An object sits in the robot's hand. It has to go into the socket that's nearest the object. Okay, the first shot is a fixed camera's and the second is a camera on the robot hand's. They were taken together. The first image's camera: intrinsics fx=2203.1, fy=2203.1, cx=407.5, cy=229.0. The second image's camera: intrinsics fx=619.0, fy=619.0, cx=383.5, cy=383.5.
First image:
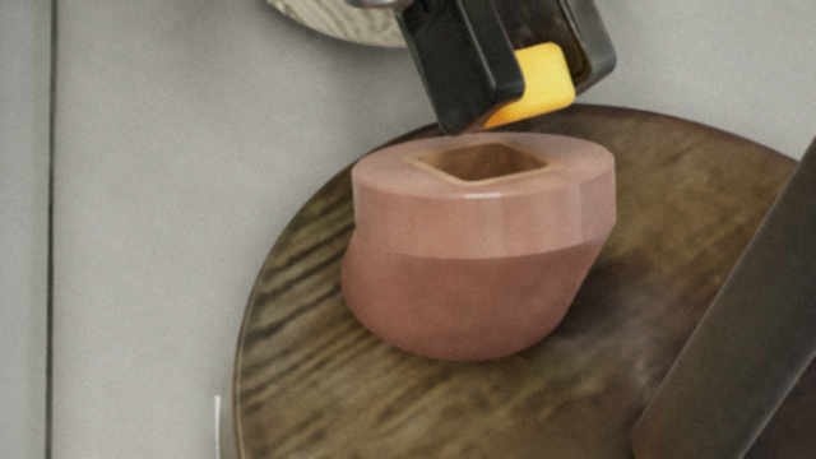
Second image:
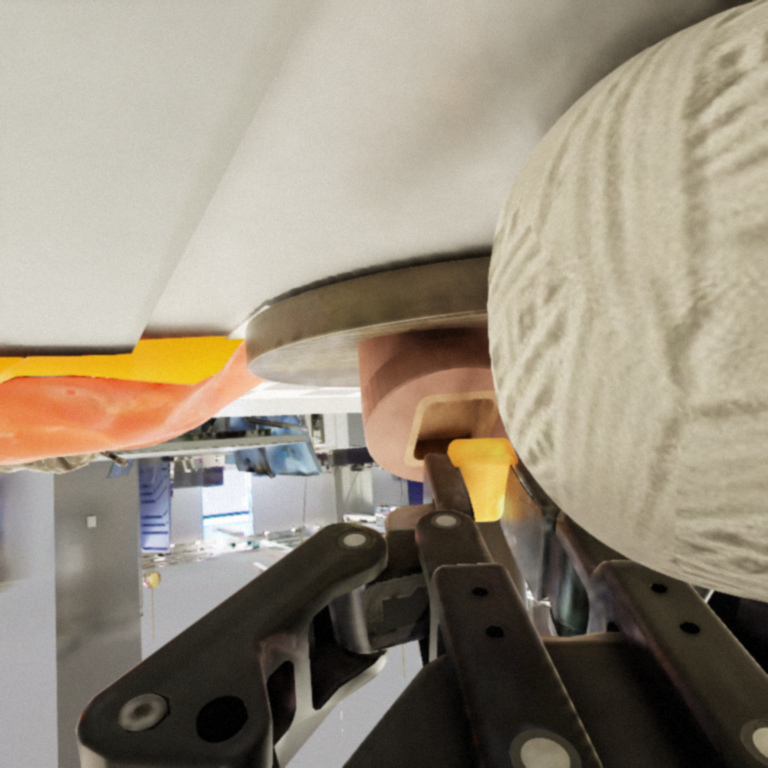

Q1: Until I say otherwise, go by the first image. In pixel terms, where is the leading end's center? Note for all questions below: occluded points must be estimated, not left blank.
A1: [521, 119]

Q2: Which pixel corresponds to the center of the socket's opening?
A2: [482, 161]

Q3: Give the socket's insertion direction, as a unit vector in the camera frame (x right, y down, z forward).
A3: [0.05, 0.96, 0.26]

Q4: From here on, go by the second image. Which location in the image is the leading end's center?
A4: [473, 467]

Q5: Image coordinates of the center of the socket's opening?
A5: [452, 430]

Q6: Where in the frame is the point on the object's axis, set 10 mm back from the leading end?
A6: [479, 490]

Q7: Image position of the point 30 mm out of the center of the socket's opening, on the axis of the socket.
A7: [477, 525]

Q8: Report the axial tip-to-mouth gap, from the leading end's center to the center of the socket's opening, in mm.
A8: 8.0

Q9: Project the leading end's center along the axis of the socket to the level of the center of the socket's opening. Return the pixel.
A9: [466, 444]

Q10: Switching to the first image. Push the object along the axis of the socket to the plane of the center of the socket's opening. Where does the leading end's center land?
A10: [523, 163]

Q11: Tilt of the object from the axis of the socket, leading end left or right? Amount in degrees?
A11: 12.6° right

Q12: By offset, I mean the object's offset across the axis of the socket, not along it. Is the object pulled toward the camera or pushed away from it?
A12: pulled

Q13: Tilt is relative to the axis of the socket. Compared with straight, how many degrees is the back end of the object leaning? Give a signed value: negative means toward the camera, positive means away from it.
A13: +10.7°

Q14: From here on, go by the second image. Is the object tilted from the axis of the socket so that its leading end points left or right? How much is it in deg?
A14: 0.4° right

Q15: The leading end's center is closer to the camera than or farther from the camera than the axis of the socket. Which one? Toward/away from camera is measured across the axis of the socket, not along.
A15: Farther

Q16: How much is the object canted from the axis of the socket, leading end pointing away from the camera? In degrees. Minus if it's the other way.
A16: 16.5

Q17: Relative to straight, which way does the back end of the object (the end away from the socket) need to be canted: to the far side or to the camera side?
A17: Far side

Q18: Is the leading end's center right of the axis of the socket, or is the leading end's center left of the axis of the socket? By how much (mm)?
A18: 2.8 mm right

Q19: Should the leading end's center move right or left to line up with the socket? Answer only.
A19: Left
